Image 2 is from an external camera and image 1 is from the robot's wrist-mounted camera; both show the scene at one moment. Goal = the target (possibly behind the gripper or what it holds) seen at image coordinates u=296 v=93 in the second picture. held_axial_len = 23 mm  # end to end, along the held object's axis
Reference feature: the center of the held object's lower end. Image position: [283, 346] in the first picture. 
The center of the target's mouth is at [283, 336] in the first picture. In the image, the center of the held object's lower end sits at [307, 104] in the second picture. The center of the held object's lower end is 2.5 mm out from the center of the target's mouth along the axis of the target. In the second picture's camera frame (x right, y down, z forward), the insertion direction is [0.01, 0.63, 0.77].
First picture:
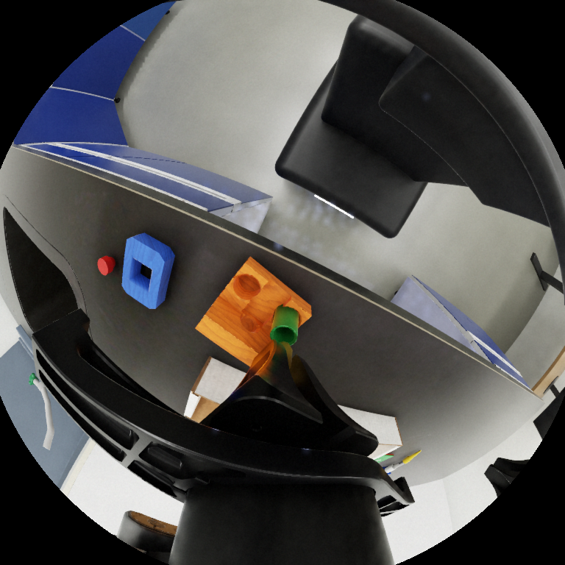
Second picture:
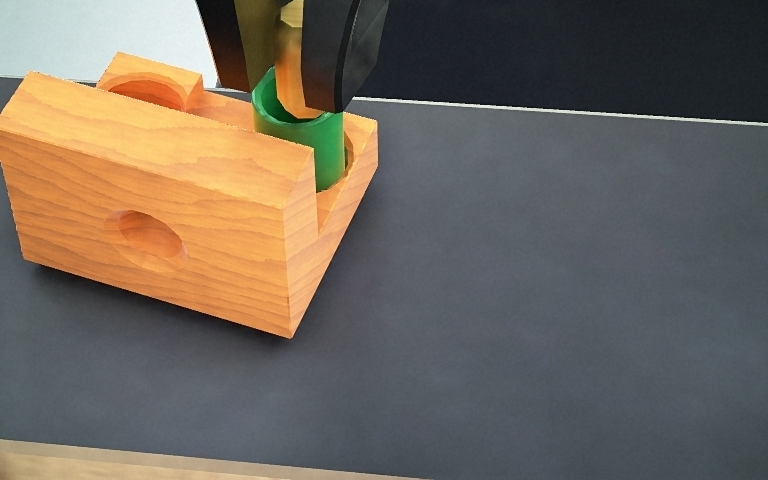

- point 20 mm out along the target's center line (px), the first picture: [280, 358]
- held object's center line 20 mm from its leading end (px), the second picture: [302, 25]
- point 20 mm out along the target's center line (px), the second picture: [291, 19]
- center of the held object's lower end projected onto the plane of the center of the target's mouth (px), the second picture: [307, 113]
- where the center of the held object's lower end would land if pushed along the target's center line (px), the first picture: [284, 343]
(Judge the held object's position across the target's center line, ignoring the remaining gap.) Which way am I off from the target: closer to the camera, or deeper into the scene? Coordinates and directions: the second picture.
Closer to the camera.
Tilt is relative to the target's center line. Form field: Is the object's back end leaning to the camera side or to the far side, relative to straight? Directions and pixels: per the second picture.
The back end leans 4° to the far side.
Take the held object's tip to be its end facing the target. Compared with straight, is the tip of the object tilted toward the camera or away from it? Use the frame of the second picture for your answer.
The tip is tilted 4° toward the camera.
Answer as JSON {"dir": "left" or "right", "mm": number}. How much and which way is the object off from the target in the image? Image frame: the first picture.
{"dir": "right", "mm": 1}
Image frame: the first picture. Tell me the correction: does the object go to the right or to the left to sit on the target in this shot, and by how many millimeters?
To the left, 1 millimeter
